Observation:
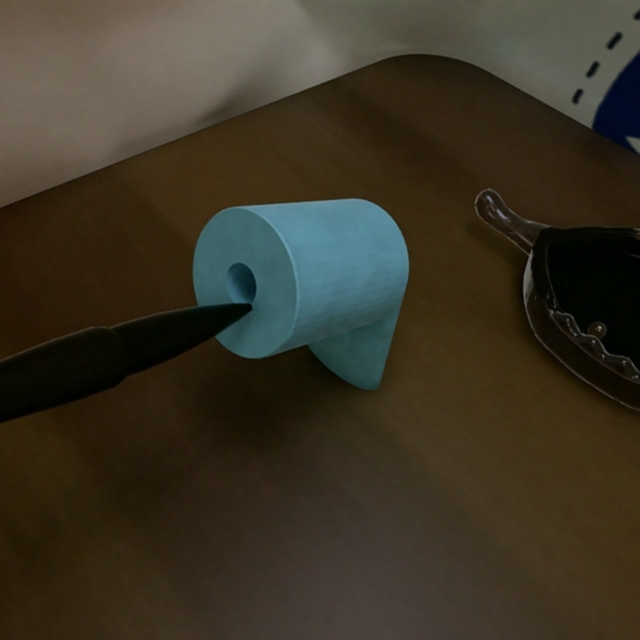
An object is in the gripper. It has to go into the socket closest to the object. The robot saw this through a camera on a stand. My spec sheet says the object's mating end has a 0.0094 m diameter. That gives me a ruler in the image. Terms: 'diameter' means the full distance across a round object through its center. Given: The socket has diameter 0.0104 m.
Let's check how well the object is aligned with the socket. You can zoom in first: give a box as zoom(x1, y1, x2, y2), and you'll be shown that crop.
zoom(160, 230, 340, 410)
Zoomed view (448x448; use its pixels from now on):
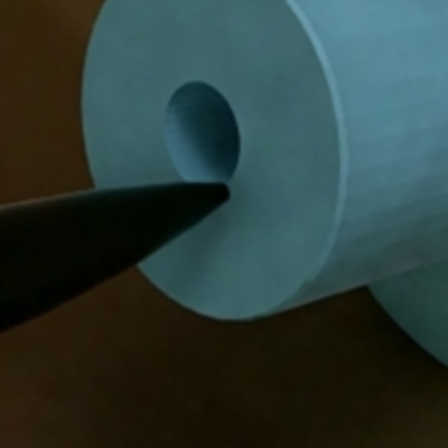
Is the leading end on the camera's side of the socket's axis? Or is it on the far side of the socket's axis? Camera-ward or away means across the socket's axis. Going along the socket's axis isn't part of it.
Camera's side
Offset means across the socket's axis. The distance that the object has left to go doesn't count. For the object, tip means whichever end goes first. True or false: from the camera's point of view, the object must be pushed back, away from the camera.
True
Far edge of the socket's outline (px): (166, 144)
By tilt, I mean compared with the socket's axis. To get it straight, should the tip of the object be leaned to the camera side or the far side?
Lean it 2.5° to the camera side.
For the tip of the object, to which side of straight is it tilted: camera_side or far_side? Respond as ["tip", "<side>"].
["tip", "far_side"]
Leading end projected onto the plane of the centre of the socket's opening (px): (229, 190)
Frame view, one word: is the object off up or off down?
down
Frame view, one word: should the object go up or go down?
up
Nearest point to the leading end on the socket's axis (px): (197, 137)
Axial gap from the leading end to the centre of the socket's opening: 0 mm
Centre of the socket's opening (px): (201, 136)
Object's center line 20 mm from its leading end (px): (62, 246)
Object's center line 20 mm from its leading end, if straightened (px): (52, 231)
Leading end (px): (226, 190)
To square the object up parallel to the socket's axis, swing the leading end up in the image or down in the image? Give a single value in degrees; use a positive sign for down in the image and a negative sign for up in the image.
4.1
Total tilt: 4.8°
